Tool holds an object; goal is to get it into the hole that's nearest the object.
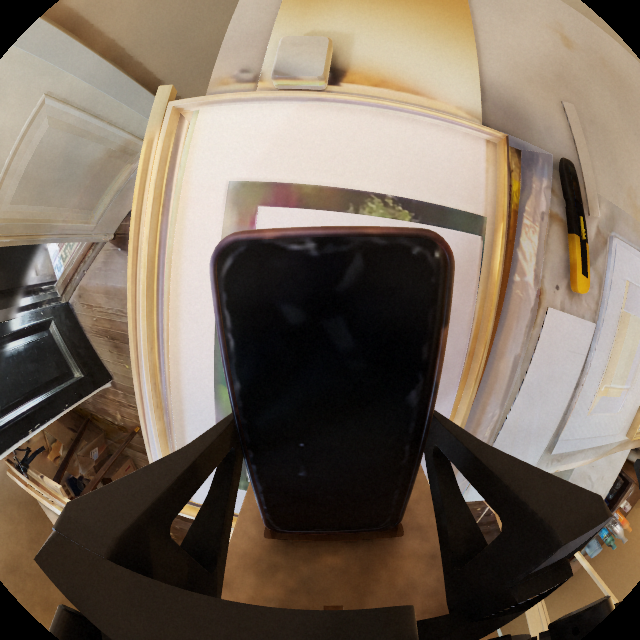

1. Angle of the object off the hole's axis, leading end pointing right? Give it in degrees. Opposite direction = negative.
-0.8

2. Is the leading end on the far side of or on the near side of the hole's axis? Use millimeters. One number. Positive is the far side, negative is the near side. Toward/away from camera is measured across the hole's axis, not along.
+1.8

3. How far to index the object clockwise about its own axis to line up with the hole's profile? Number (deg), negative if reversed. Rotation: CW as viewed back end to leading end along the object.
+1.5

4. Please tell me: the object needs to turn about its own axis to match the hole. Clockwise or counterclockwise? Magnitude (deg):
1.5° clockwise

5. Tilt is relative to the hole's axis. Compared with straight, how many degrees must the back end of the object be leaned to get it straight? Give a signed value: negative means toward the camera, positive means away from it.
+6.5°

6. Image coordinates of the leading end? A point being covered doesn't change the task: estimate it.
(333, 529)

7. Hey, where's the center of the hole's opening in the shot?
(333, 532)

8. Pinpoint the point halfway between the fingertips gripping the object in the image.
(334, 425)

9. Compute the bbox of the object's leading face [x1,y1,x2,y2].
[278, 520, 388, 535]

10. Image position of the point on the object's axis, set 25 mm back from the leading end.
(333, 506)

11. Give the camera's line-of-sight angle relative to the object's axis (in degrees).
28.6

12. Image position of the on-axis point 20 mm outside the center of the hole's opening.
(333, 511)

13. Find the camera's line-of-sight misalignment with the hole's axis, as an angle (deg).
34.4

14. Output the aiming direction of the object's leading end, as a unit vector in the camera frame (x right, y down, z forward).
[0.03, 0.94, 0.33]

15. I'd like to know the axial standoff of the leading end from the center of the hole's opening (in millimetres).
0.7

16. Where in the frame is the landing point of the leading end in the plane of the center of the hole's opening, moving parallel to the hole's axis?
(333, 530)

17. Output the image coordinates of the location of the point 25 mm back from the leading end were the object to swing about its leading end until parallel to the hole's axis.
(332, 502)
